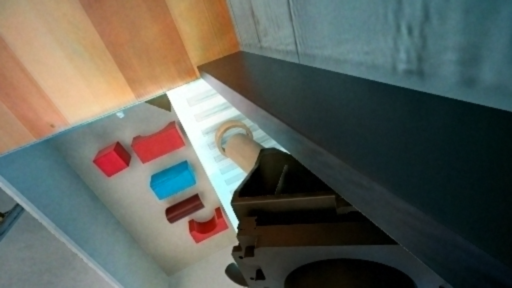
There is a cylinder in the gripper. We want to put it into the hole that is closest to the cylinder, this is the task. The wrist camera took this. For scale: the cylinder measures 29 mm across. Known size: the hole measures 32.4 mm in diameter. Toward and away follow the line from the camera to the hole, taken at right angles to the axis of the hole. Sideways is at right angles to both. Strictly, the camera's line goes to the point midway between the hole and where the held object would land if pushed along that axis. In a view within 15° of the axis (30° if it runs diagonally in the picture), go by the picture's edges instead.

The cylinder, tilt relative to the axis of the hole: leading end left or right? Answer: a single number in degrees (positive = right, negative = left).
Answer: -11.8
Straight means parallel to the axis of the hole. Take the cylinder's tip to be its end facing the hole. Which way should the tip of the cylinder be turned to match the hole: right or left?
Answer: Right
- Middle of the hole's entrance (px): (235, 142)
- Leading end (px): (237, 146)
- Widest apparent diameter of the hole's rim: 30 px
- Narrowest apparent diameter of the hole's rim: 27 px
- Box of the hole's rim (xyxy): [220, 127, 250, 155]
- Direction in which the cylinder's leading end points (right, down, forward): [-0.52, -0.34, 0.78]
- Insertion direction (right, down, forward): [-0.32, -0.41, 0.85]
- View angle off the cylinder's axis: 35.1°
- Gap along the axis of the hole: 14 mm
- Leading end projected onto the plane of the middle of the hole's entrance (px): (234, 141)
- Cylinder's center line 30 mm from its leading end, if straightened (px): (246, 160)
